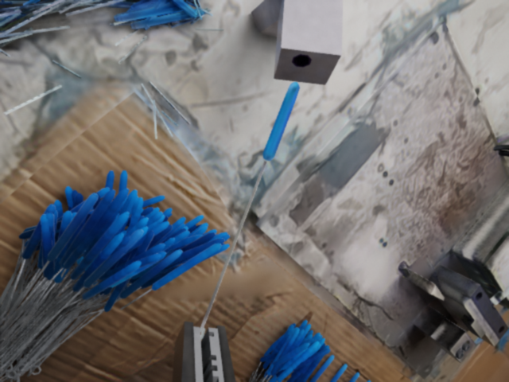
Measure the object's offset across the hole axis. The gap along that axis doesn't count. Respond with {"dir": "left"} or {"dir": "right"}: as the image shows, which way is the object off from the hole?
{"dir": "left"}
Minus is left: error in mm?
-2.2 mm
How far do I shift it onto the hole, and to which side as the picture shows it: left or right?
2.2 mm to the right
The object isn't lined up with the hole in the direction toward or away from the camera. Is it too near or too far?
Too far
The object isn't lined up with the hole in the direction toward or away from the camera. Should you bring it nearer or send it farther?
Nearer
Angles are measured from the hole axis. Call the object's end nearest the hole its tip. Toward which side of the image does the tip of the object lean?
Right
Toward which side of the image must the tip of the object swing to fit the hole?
Left
